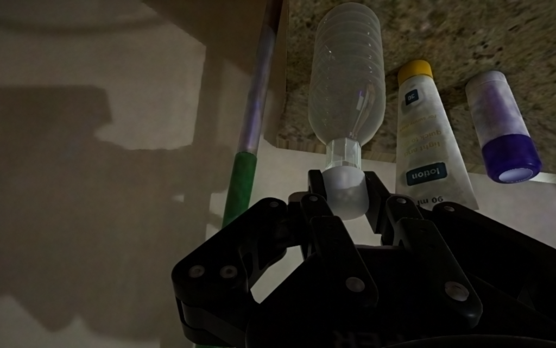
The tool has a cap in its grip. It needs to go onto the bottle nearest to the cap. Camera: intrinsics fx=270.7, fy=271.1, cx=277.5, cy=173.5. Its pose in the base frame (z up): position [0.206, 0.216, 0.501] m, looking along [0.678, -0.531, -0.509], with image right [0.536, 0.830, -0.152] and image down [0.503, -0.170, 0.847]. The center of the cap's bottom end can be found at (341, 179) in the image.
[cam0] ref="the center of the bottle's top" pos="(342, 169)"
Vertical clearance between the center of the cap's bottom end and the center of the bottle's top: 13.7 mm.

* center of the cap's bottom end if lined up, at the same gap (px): (342, 187)

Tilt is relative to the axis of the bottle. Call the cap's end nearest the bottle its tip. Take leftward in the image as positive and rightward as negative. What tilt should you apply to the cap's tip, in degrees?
-7°

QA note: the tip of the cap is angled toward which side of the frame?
Left

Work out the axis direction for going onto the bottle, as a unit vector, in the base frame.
[0.00, 0.00, -1.00]
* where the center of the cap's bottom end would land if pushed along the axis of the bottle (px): (342, 160)

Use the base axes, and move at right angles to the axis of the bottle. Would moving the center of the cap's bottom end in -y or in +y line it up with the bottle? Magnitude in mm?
-y, 3 mm

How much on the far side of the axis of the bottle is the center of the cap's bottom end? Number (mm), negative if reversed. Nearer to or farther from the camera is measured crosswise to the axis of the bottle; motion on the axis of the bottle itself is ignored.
-10

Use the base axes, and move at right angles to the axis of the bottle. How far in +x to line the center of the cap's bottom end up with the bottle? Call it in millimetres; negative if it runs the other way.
10
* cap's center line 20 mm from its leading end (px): (344, 208)
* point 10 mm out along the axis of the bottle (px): (342, 182)
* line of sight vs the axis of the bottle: 57°

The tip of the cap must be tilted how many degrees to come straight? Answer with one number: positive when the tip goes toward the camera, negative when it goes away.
+3°

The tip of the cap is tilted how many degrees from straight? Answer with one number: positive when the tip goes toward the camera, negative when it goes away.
-3°

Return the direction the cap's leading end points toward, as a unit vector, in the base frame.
[0.00, -0.13, -0.99]
